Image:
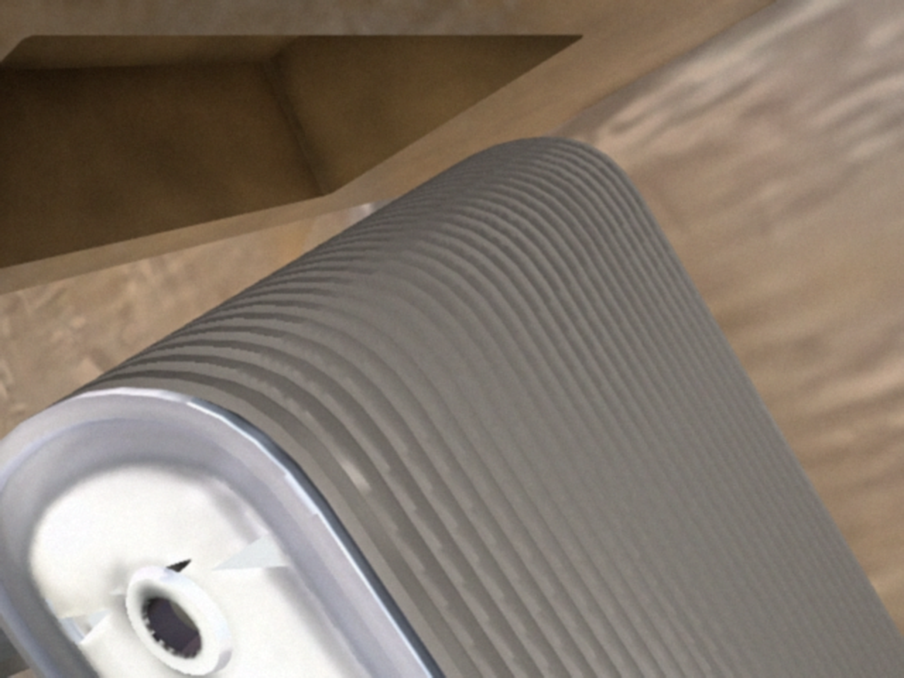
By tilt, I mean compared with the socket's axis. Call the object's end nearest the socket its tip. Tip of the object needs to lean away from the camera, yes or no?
Yes
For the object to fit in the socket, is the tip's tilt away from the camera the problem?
No
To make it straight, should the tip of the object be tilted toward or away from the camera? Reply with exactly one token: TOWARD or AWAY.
AWAY
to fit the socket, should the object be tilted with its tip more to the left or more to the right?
right
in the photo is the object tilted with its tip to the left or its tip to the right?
left
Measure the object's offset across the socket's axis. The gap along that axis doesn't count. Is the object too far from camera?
Yes
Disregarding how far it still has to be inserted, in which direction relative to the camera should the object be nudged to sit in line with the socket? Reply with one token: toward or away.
toward
